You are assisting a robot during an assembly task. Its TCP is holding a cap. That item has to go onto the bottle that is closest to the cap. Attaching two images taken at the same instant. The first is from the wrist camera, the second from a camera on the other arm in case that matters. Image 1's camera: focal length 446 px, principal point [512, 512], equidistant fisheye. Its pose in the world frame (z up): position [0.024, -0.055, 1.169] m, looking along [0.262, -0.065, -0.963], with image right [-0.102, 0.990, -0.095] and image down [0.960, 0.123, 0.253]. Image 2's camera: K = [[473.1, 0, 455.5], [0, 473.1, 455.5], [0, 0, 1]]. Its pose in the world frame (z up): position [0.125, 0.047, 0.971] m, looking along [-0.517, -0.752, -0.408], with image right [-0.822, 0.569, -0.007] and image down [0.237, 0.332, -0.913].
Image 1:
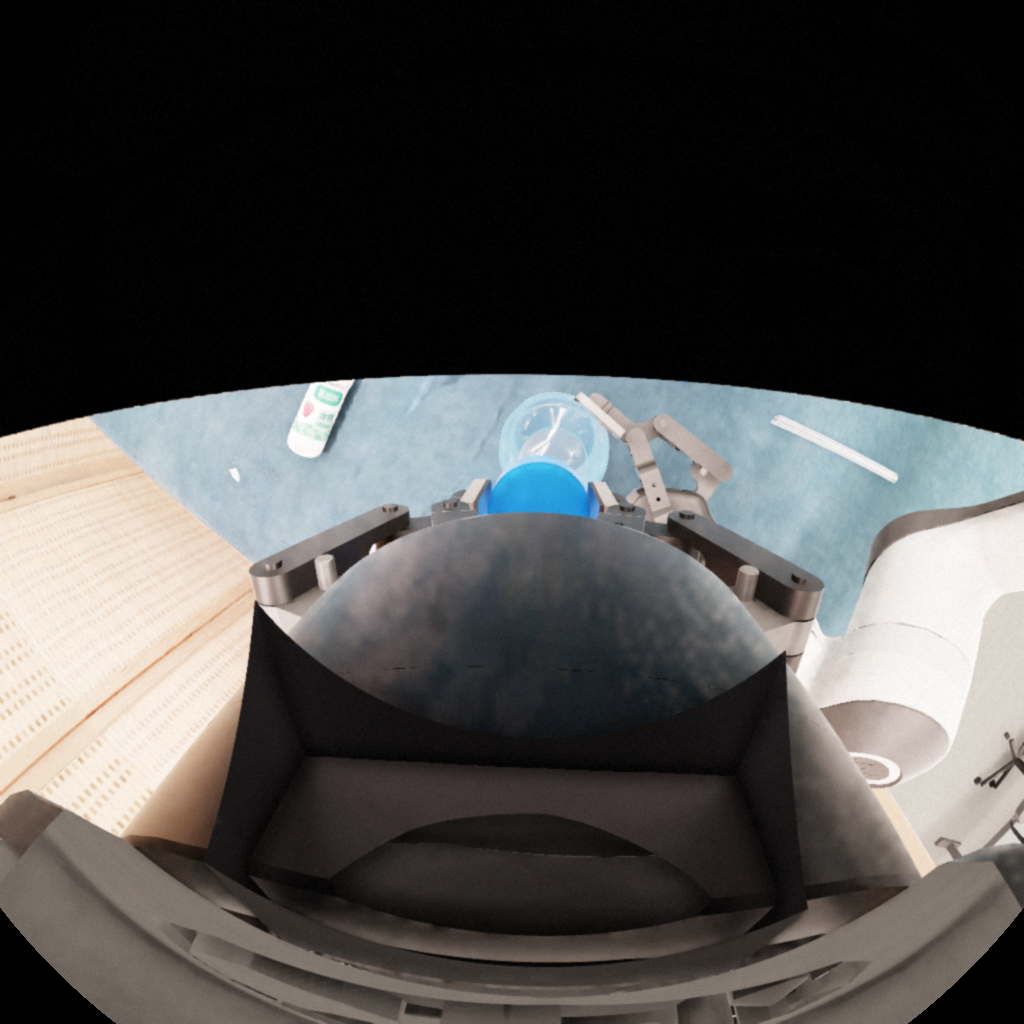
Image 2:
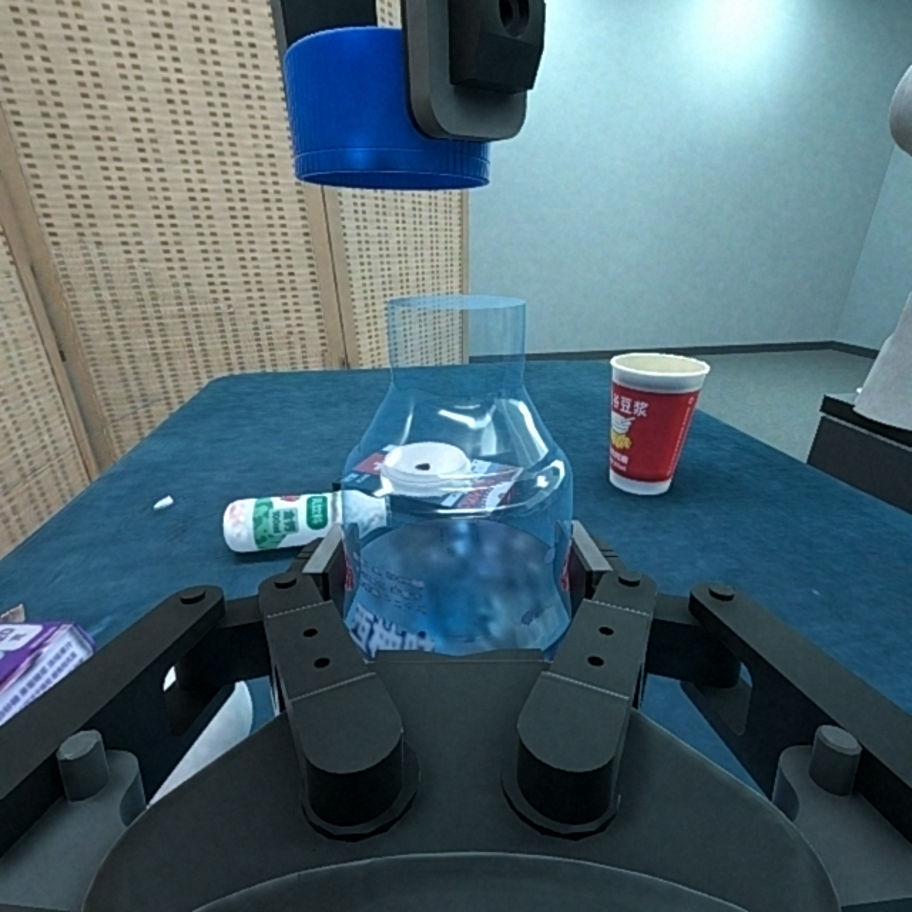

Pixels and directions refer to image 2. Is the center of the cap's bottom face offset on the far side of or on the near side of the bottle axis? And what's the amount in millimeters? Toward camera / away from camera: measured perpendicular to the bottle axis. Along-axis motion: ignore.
near side, 3.2 mm
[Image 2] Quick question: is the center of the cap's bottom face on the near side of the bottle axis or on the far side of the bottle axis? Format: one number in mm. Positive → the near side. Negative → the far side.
3.2
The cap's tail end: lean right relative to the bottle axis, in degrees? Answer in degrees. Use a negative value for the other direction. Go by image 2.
1
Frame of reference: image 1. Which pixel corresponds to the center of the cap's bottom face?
[539, 502]
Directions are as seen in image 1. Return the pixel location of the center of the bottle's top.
[553, 465]
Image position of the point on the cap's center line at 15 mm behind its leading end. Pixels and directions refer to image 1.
[538, 511]
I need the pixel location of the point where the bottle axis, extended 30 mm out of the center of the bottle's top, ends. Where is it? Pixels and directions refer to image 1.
[552, 476]
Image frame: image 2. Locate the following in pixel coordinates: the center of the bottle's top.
[456, 300]
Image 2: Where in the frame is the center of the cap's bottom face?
[394, 182]
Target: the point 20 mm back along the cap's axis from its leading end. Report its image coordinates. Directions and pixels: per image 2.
[390, 65]
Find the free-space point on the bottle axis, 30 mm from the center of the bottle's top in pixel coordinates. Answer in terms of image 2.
[455, 155]
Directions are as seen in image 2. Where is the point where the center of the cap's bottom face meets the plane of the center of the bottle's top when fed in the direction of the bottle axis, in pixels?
[401, 302]
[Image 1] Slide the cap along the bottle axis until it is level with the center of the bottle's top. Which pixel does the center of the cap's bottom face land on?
[541, 490]
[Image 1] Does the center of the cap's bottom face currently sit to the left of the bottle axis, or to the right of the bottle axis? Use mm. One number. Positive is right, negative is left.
-5.5
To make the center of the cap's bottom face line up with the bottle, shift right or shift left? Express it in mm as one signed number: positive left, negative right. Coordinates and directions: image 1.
-5.5
